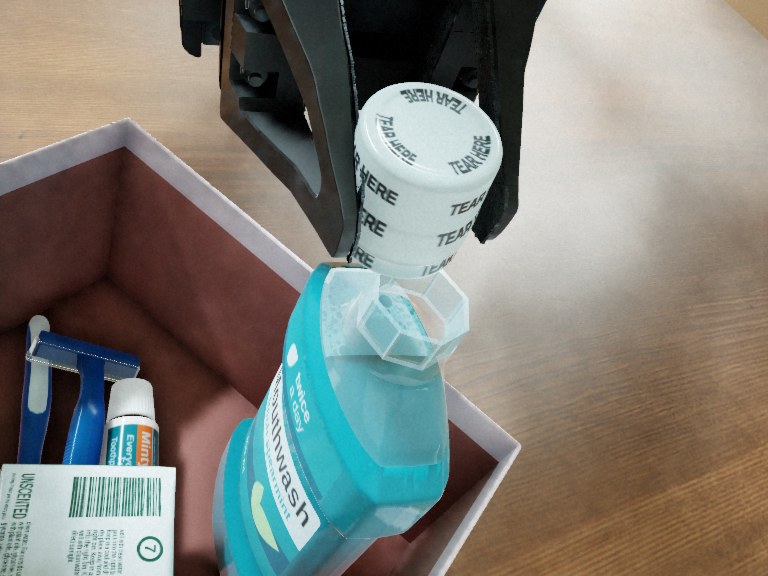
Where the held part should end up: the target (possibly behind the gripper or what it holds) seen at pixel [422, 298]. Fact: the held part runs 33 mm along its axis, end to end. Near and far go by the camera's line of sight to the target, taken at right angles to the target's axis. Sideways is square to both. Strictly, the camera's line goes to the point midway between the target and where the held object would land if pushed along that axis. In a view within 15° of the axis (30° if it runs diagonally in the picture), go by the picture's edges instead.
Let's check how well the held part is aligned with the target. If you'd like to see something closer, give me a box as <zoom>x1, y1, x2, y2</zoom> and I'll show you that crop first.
<zoom>230, 90, 600, 460</zoom>
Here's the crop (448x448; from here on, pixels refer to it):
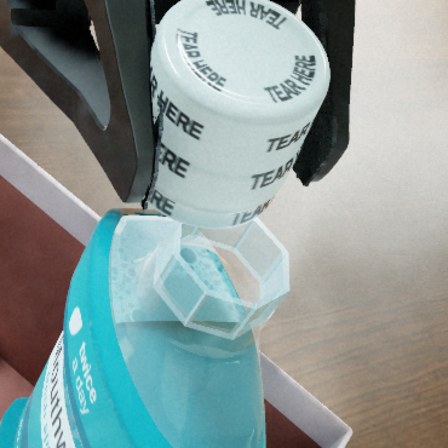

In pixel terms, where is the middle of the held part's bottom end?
[200, 166]

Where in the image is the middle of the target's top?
[232, 252]

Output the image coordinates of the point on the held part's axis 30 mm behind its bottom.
[242, 59]

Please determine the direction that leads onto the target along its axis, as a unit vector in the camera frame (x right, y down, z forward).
[-0.37, 0.61, 0.70]

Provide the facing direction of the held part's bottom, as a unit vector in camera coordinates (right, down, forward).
[-0.23, 0.54, 0.81]

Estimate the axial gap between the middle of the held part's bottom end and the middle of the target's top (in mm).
6.3 mm

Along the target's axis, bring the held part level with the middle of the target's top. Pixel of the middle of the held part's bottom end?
[189, 187]

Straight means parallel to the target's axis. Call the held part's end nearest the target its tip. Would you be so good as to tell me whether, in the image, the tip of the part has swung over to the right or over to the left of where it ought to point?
It has swung 4.8° over to the right.

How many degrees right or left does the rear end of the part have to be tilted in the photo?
4.8° right.

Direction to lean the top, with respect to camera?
Away from the camera.

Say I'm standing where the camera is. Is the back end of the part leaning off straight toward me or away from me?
Toward

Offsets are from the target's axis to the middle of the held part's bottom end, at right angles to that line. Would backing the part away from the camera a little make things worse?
Yes

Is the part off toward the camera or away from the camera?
away from the camera

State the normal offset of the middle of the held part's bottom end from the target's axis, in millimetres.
17.4 mm
